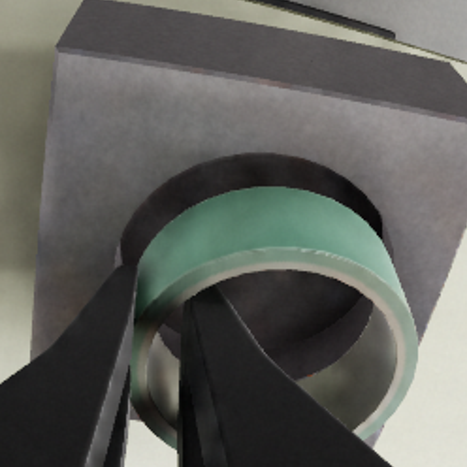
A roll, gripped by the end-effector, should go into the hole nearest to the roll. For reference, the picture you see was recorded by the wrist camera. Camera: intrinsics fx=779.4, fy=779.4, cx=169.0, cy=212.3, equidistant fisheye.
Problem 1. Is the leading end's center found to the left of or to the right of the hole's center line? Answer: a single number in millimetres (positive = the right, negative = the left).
1.0

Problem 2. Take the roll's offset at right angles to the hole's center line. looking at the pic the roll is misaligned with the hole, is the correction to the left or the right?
to the left

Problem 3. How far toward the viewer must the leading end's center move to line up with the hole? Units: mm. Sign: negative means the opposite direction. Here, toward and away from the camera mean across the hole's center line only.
2.3

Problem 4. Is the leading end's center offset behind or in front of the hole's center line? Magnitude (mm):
Behind, 2.3 mm
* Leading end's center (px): [263, 303]
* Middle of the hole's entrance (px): [255, 281]
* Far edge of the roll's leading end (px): [271, 399]
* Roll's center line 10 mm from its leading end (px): [268, 343]
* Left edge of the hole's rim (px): [115, 293]
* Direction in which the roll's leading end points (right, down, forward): [0.02, -0.50, 0.87]
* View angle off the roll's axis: 37°
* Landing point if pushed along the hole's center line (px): [262, 292]
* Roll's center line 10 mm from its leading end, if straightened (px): [267, 343]
